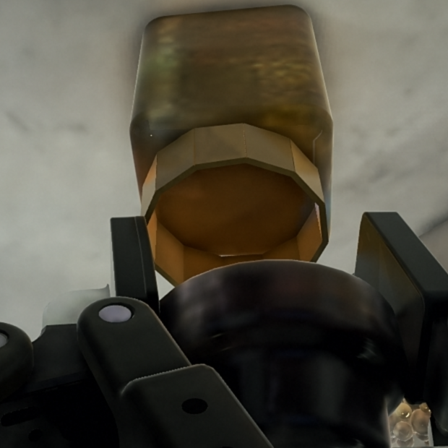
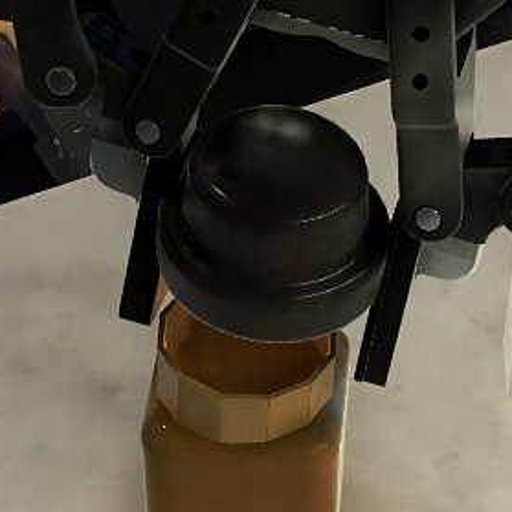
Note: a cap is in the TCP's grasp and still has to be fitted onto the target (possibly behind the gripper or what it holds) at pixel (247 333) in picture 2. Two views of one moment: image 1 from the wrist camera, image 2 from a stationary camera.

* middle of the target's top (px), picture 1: x=234, y=235
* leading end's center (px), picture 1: x=265, y=329
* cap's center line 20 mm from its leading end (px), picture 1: x=276, y=425
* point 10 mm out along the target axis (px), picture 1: x=236, y=267
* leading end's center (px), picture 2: x=271, y=264
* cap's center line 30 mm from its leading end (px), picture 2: x=277, y=165
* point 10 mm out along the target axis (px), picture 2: x=248, y=300
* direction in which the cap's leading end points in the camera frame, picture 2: [-0.09, 0.57, 0.82]
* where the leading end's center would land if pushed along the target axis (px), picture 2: x=267, y=347
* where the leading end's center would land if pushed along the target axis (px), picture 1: x=257, y=246
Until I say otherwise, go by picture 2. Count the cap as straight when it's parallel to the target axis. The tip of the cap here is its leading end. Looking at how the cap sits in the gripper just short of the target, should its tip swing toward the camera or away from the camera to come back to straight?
Its tip should swing 7° toward the camera.
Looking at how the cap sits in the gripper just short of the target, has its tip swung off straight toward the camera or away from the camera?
Its tip has swung 7° away from the camera.
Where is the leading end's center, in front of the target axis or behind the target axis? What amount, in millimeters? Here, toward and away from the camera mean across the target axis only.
in front, 4 mm
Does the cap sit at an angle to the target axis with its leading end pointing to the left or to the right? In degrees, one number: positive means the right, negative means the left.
0
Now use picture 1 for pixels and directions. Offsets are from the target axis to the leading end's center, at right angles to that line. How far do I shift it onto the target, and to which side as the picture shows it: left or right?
5 mm to the left
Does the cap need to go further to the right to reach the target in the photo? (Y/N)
N
